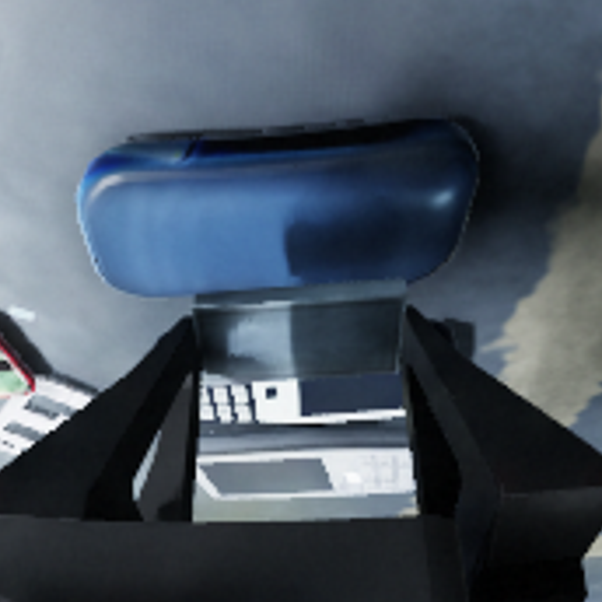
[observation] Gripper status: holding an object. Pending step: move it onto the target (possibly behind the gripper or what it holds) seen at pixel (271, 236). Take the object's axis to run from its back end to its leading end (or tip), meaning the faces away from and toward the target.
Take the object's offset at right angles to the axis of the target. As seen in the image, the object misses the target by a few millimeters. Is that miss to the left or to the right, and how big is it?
To the right, 7.2 mm
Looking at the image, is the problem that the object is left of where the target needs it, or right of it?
It's right of it.
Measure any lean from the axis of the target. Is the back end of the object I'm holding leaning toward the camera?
Yes.
